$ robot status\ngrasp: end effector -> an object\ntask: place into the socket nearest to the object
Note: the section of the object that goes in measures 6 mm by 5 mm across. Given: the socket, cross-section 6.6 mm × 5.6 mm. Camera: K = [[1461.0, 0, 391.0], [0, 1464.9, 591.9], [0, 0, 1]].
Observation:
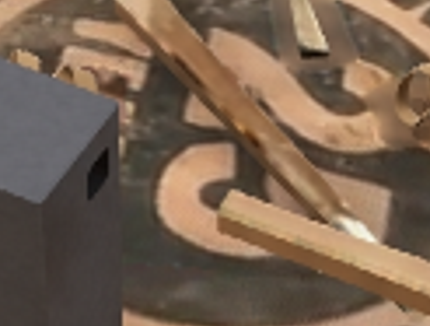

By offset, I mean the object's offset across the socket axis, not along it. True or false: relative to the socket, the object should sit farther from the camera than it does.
True
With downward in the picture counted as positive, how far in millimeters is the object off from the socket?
-1.3 mm
